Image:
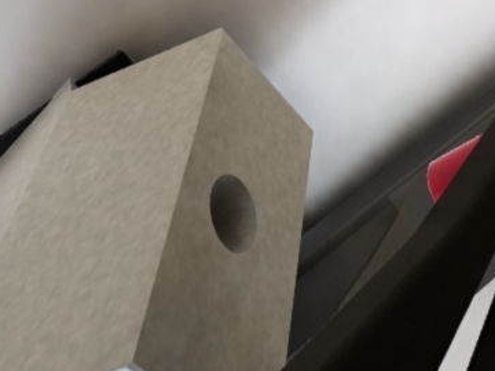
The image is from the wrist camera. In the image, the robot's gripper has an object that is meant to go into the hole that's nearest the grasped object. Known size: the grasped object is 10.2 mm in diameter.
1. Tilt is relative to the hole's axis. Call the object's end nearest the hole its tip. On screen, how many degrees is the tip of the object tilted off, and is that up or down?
8°, down
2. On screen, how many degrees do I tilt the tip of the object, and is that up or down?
8°, up
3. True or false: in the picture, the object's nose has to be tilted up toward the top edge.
True
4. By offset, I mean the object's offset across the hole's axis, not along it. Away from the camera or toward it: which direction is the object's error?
Away from the camera.
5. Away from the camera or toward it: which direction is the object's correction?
Toward the camera.
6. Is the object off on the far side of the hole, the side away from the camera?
Yes
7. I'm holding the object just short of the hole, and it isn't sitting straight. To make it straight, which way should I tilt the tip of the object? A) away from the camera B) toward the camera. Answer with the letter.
B
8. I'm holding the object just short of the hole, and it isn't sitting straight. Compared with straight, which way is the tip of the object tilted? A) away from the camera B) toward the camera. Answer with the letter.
A
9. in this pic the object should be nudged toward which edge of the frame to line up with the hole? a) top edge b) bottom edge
a
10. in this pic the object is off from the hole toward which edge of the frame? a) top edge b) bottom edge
b
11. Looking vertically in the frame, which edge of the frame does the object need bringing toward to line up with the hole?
The top edge
